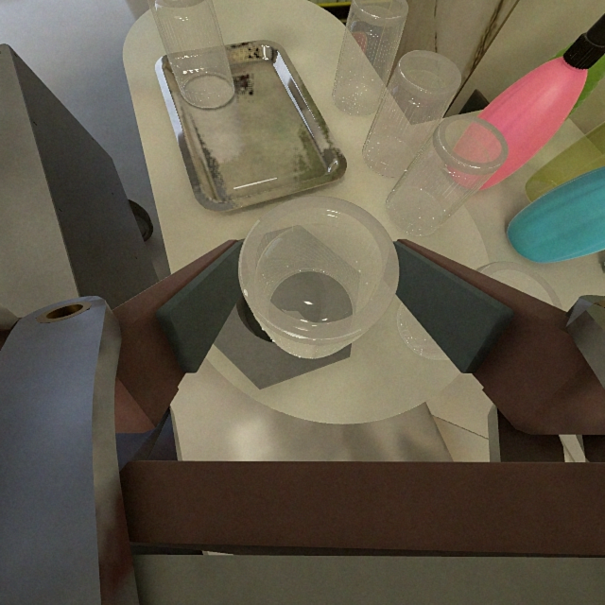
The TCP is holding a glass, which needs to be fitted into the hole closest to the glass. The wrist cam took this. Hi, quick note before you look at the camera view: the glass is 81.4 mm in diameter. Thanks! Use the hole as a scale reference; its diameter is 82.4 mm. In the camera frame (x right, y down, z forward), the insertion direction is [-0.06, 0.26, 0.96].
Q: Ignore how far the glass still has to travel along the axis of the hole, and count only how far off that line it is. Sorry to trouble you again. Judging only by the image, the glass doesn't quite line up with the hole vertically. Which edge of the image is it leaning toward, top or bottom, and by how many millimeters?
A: Bottom, 13.3 mm
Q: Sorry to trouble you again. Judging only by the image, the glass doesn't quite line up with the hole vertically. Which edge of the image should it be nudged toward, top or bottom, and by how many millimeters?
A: Top, 13.3 mm
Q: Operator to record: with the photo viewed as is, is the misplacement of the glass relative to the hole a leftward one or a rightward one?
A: Rightward
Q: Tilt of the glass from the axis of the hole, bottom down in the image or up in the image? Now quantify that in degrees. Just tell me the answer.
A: down, 0.5°
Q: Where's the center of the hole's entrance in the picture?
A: x=282, y=297
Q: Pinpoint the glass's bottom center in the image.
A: x=310, y=310
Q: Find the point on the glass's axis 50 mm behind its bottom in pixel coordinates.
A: x=313, y=292
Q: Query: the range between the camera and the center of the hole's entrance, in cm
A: 17.9 cm
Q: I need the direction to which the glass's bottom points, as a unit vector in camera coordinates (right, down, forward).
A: [0.00, 0.27, 0.96]
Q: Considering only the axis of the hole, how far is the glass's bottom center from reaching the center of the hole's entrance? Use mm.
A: Hard to tell at this size: probably 0 to 17 mm. A closer look would help.
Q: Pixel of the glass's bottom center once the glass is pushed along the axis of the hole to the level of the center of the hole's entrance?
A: x=309, y=311
